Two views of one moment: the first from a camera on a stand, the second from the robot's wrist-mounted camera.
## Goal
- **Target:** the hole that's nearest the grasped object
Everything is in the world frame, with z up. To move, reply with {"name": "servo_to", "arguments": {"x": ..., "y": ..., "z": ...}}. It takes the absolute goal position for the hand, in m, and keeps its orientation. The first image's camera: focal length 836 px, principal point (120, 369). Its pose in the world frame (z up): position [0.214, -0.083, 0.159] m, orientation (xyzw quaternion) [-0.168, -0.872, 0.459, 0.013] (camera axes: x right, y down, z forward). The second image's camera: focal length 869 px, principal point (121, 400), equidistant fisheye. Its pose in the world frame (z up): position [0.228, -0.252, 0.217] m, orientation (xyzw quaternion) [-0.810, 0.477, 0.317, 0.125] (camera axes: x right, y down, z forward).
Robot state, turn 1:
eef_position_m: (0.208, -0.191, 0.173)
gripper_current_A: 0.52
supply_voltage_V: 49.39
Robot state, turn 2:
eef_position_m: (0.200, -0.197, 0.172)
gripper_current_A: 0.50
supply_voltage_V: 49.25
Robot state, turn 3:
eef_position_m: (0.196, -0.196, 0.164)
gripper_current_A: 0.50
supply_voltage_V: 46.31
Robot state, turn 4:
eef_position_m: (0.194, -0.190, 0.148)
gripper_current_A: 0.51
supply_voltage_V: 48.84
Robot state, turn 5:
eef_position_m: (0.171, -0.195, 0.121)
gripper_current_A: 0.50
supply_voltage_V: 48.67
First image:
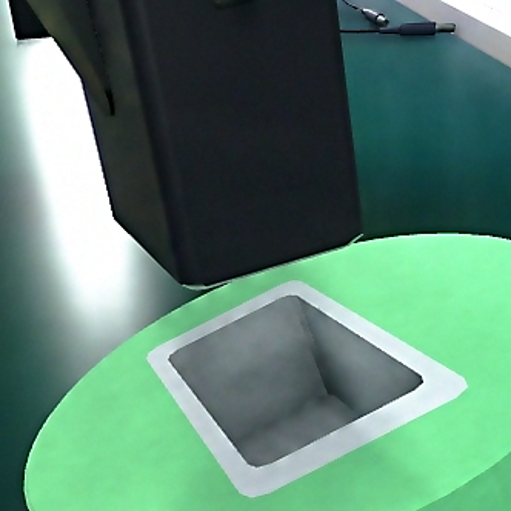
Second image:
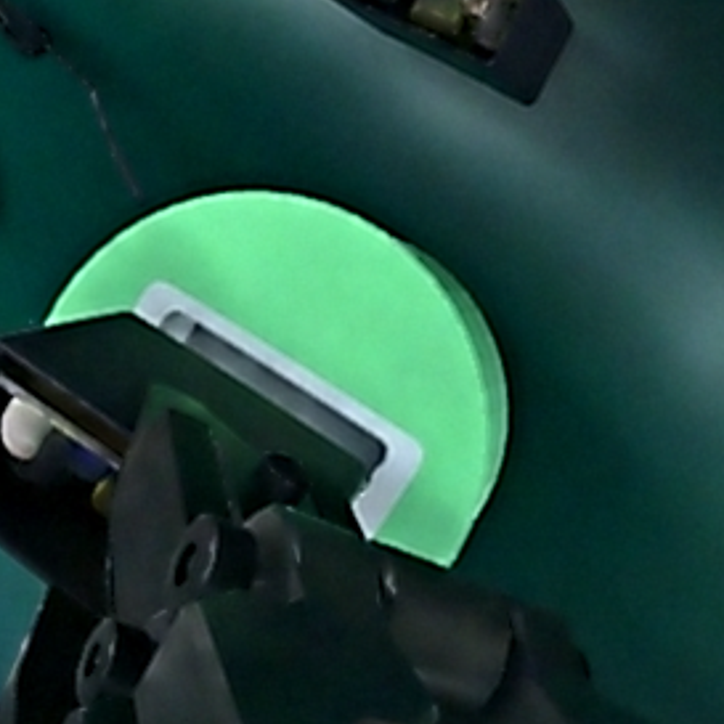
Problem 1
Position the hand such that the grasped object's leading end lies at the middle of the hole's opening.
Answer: {"name": "servo_to", "arguments": {"x": 0.165, "y": -0.188, "z": 0.097}}

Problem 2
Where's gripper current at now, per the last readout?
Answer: 0.50 A

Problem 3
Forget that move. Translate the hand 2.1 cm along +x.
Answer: {"name": "servo_to", "arguments": {"x": 0.192, "y": -0.195, "z": 0.121}}

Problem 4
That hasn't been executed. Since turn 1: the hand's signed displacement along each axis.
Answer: (-0.037, -0.004, -0.052)
